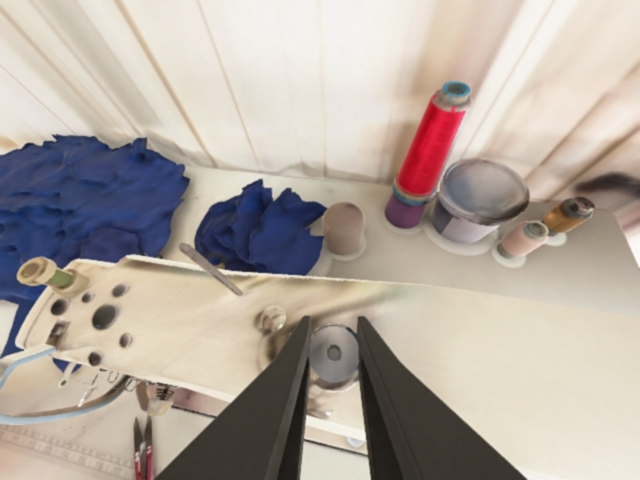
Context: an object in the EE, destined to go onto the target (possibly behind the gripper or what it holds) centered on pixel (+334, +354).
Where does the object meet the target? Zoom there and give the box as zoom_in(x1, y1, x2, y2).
zoom_in(270, 290, 370, 390)
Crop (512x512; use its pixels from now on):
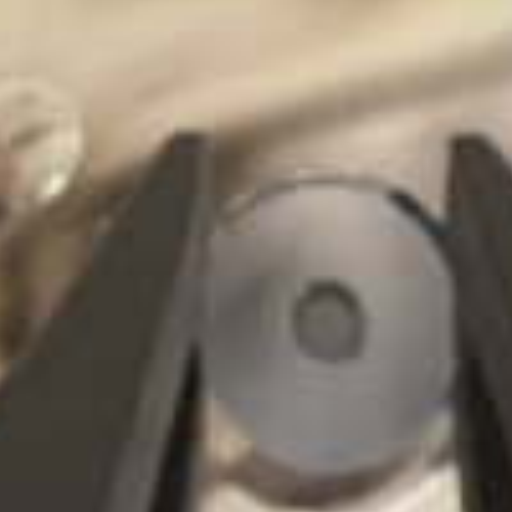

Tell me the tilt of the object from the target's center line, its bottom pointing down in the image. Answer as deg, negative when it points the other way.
-11

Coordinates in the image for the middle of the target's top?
[329, 329]

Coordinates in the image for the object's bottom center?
[325, 308]

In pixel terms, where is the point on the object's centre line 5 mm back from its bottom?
[326, 316]

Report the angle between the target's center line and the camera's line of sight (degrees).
3°

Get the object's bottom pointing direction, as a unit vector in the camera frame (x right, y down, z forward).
[0.03, 0.29, 0.96]

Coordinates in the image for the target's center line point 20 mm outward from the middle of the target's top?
[328, 315]

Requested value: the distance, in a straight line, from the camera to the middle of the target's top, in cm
15.2 cm

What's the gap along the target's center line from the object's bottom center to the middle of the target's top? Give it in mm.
Can't tell exactly when looking along the axis: roughly 18 to 35 mm. A look from the side would help.

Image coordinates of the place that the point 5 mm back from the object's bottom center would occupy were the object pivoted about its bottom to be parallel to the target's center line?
[325, 303]

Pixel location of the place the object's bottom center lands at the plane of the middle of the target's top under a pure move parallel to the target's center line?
[326, 332]

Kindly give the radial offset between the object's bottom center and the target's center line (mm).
0.4 mm
